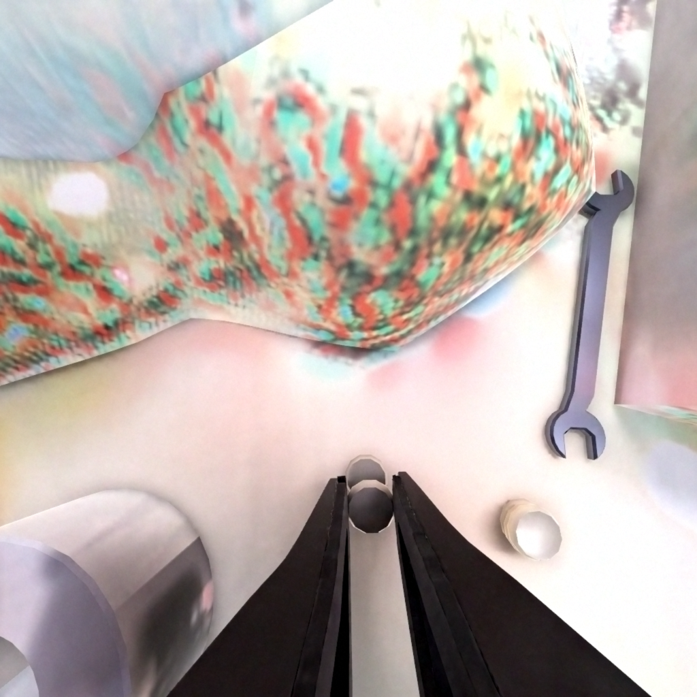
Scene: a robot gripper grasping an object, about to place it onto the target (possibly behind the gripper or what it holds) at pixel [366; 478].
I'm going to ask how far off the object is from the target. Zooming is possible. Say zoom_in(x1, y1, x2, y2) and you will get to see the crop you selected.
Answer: zoom_in(310, 420, 440, 550)
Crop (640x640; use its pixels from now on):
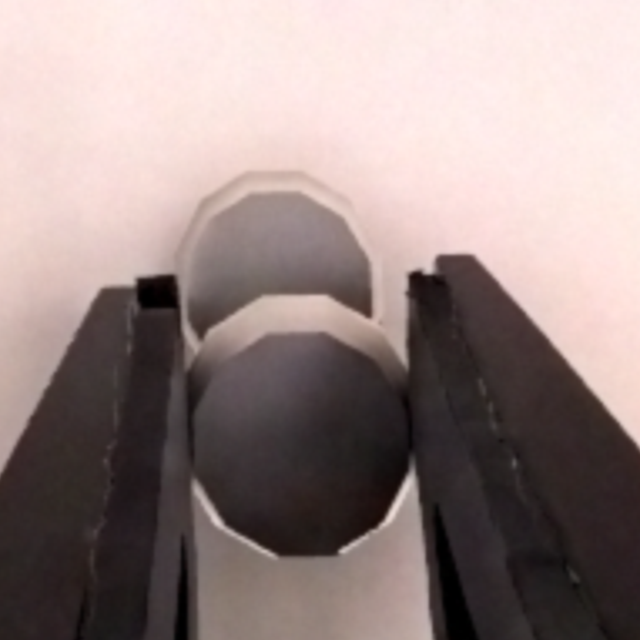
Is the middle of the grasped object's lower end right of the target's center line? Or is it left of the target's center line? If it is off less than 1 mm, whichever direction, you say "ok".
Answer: ok
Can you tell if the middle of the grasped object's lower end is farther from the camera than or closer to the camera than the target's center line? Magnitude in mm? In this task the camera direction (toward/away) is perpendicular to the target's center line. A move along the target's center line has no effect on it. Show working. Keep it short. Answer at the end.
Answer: Leading end at (297, 409), target at (278, 290)
Gap along the axis ≈ 8.6 mm
Pushed straight on, it lands at (291, 366)
Its miss has a component of 77.3 px farther from the camera
Scale that way ≈ 14.39 px/mm
Offset = 77.3 / 14.39 = 5.4 mm
Answer: farther, 5.4 mm
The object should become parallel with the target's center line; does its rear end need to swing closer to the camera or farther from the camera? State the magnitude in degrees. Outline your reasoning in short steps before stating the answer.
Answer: If it were straight, the object would be seen about 19° from end-on
It's seen about 25° from end-on
Its rear end leans 25 - 19 = 6° farther from the camera, so its leading end points closer to the camera
Answer: closer, 6°
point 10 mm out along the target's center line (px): (284, 332)
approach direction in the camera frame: [0.03, 0.18, 0.98]
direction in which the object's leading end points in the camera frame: [0.03, 0.07, 1.00]
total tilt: 7°
